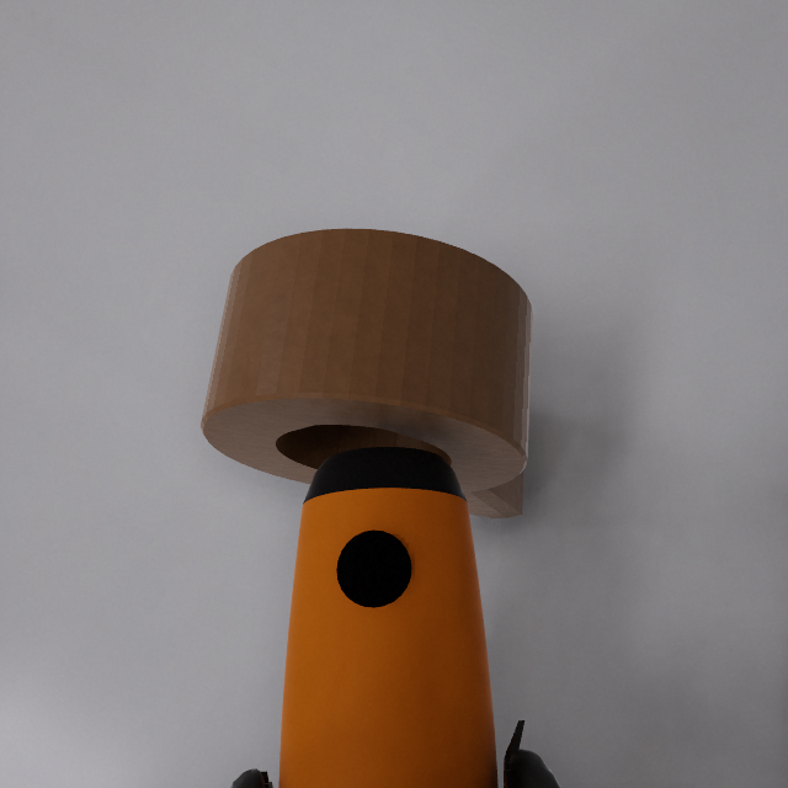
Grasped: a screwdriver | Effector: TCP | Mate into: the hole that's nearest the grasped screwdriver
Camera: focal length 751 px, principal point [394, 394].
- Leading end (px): [384, 462]
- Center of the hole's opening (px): [363, 455]
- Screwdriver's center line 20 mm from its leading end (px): [386, 612]
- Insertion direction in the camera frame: [0.10, -0.93, 0.36]
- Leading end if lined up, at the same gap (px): [360, 483]
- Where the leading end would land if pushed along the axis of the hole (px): [387, 432]
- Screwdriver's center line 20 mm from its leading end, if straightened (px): [368, 611]

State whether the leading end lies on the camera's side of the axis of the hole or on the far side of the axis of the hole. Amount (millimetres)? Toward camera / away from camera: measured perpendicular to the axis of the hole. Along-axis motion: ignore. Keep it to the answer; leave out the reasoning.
13.2 mm to the camera's side

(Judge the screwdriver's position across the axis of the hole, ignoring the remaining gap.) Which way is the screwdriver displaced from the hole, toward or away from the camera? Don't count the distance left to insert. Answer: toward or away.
toward

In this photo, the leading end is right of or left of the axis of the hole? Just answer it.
Right

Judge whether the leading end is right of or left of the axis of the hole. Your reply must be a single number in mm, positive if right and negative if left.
3.2

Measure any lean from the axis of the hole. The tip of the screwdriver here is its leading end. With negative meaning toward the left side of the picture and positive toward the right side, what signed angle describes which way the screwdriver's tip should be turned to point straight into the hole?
+7°

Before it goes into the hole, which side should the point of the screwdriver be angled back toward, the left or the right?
It should be angled back toward the right.

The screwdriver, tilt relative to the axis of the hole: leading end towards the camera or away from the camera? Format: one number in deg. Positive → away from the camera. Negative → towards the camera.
0
